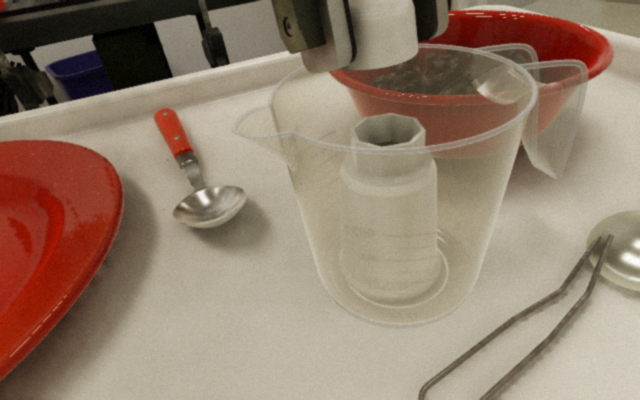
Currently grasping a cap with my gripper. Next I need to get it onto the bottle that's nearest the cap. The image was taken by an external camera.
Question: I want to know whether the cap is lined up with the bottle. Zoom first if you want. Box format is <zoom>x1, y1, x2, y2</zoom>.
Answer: <zoom>270, 0, 530, 260</zoom>
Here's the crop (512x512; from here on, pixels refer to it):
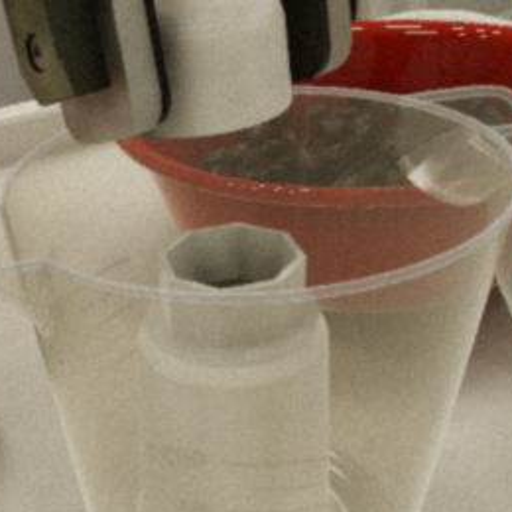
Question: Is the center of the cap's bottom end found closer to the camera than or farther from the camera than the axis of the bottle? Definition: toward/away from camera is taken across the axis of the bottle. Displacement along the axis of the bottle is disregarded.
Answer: farther
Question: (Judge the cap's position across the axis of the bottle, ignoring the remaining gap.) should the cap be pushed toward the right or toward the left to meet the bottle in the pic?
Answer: toward the right
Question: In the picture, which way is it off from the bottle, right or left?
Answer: left
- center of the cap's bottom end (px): (191, 102)
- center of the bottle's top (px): (229, 255)
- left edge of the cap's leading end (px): (94, 110)
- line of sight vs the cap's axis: 73 degrees
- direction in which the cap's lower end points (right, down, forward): [0.11, 0.80, 0.60]
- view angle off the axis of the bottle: 62 degrees
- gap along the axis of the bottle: 0.026 m
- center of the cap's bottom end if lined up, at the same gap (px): (227, 107)
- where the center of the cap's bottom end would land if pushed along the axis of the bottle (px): (197, 247)
